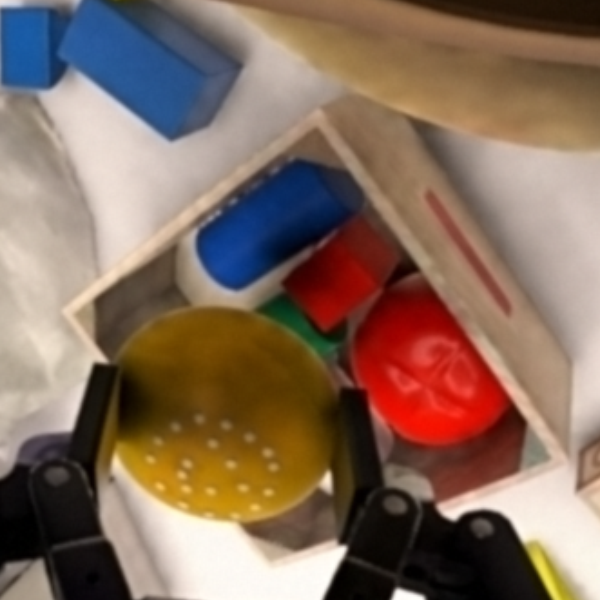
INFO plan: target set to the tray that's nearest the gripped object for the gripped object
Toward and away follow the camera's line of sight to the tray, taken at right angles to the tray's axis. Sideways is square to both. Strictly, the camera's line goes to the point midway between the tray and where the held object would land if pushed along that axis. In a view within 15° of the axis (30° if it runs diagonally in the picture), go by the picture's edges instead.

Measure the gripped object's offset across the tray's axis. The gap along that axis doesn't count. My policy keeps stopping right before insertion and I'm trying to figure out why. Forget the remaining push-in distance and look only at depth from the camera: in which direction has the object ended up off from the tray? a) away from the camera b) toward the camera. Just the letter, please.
b
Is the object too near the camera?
Yes
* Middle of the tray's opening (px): [290, 385]
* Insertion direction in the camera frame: [0.35, -0.34, 0.87]
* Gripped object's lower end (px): [224, 408]
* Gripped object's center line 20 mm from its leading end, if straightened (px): [190, 448]
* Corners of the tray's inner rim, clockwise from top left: [72, 313], [319, 122], [551, 458], [270, 562]
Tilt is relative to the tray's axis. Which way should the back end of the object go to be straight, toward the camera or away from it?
Away from the camera, by 9.0°.
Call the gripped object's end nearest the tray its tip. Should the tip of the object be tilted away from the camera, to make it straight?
No
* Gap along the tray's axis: 35.7 mm
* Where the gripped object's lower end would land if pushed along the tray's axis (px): [273, 350]
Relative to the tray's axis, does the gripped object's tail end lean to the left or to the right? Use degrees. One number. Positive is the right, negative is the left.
11.9
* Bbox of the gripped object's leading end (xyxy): [113, 303, 340, 498]
